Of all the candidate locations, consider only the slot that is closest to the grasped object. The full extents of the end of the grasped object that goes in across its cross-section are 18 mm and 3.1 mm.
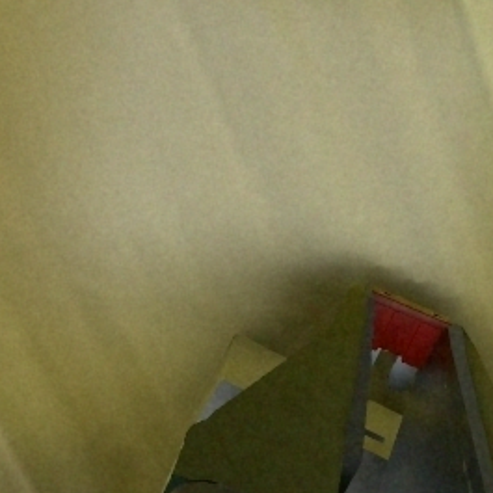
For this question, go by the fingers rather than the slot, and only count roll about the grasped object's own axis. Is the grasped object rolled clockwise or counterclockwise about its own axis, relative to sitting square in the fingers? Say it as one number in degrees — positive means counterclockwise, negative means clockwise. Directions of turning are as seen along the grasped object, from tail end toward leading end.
-3
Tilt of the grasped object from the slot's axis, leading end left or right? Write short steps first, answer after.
Leading end at (375, 381)
10 mm back along its center line: (394, 342)
If it were straight, that would be at (397, 344)
The difference has a component of 4.1 px left
At about 4.55 px/mm, that's 4.1 / 4.55 = 0.9 mm
Its tail end leans asin(0.9 / 10) = 5° that way, so its leading end points right
Answer: right
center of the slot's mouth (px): (350, 424)
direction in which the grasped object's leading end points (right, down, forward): [-0.41, 0.89, 0.22]
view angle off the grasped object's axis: 72°
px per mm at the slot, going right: 4.4
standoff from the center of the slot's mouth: 12.2 mm
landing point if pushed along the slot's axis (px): (348, 426)
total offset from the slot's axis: 1.7 mm
